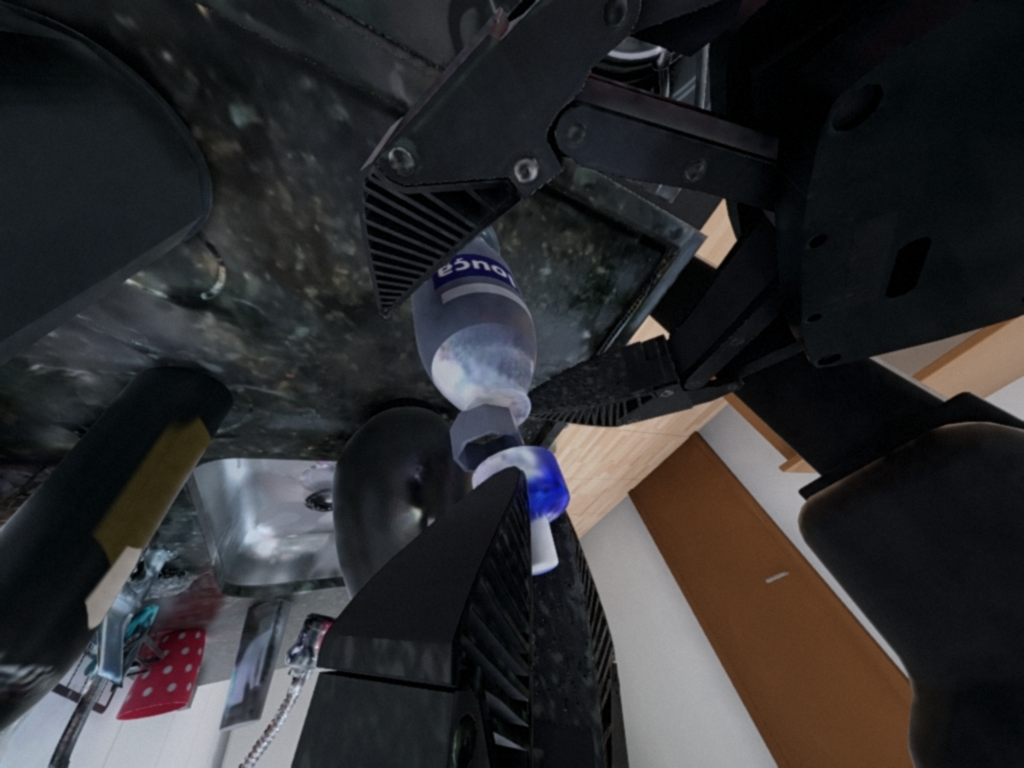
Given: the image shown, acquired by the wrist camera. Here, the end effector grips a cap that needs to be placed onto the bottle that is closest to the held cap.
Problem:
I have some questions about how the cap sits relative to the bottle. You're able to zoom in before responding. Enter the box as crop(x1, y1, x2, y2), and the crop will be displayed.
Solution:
crop(380, 350, 630, 600)
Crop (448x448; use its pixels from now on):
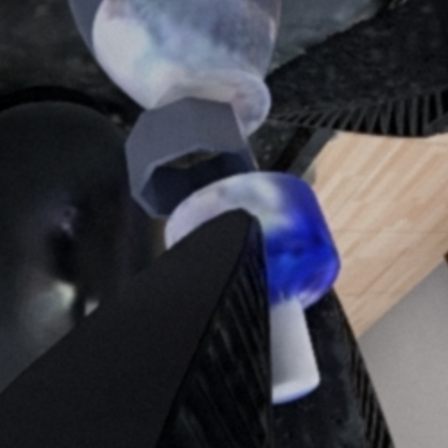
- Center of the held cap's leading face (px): (241, 218)
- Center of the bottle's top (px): (197, 184)
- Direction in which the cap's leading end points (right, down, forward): [-0.23, -0.66, 0.71]
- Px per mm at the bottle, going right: 5.3
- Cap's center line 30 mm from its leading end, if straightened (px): (289, 385)
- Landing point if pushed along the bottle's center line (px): (234, 195)

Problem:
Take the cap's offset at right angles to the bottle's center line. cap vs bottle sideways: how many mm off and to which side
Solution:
6.5 mm, right

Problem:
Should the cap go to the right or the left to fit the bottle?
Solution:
It should go to the left.

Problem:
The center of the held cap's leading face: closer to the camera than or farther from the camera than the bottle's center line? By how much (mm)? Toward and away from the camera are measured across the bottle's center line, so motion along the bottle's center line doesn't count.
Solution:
Farther, 7.1 mm

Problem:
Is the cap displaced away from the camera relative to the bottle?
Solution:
Yes
